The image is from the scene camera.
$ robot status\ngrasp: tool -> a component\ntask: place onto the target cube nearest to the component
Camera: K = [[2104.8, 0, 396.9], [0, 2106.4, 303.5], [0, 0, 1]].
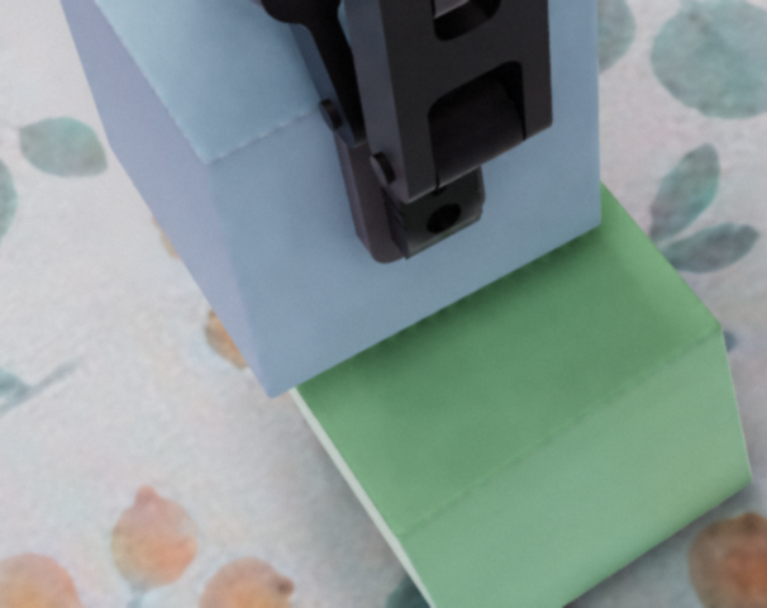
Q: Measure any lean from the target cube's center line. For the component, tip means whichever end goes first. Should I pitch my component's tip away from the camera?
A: Yes.
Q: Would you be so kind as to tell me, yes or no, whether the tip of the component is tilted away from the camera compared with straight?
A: No
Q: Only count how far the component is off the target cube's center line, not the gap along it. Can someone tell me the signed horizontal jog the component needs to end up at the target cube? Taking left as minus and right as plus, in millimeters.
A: +11.2 mm
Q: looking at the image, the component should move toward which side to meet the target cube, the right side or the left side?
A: the right side
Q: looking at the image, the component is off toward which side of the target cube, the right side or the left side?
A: the left side
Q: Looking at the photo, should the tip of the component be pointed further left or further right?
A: It should be pointed further right.
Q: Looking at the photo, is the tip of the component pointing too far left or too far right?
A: It's pointing too far left.
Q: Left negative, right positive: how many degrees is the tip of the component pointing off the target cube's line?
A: -8°
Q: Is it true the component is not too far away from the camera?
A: No
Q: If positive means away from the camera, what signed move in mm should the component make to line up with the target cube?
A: -27.3 mm
